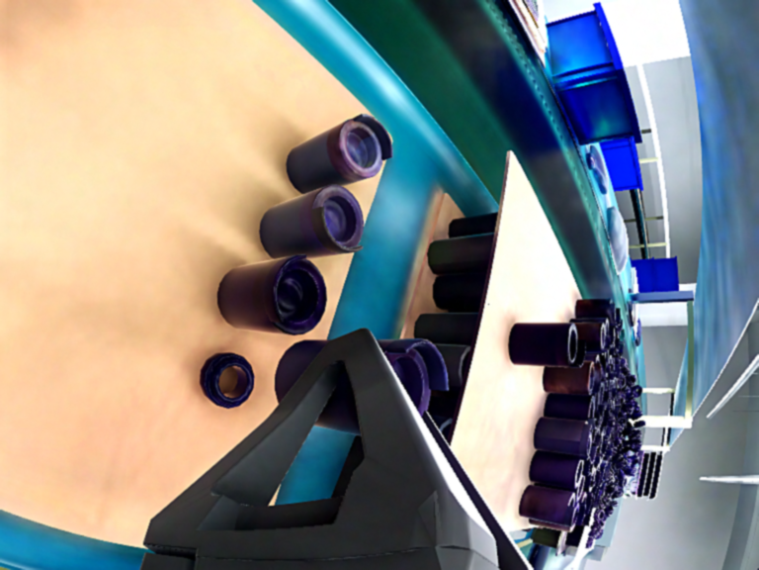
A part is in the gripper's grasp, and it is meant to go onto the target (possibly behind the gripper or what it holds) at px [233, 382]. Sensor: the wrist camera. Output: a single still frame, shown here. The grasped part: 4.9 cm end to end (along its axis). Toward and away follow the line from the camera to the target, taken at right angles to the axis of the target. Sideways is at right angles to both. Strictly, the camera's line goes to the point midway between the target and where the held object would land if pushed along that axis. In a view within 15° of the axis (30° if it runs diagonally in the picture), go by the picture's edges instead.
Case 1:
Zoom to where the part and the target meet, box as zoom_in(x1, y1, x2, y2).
zoom_in(60, 200, 390, 530)
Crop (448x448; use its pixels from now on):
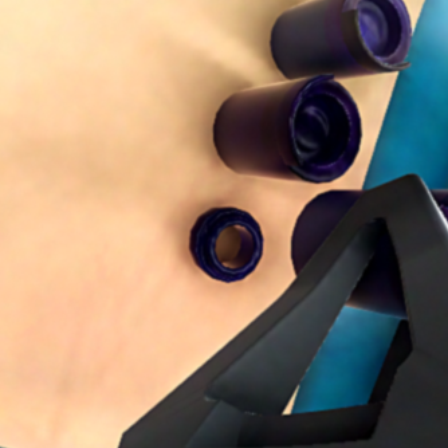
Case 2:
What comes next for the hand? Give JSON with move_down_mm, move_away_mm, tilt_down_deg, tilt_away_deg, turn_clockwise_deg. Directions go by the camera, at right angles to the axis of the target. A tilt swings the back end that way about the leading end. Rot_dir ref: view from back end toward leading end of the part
{"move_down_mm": 8.8, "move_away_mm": -7.2, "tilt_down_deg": 4, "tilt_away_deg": -2, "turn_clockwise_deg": 0}
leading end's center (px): (335, 246)
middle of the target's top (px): (235, 247)
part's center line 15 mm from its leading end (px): (374, 250)
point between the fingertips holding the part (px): (423, 224)
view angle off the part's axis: 41°
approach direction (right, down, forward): [-0.74, 0.05, 0.67]
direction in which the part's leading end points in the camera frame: [-0.78, 0.10, 0.62]
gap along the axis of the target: 41 mm
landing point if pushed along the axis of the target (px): (261, 227)
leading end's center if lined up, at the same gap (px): (305, 271)
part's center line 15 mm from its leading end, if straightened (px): (371, 254)
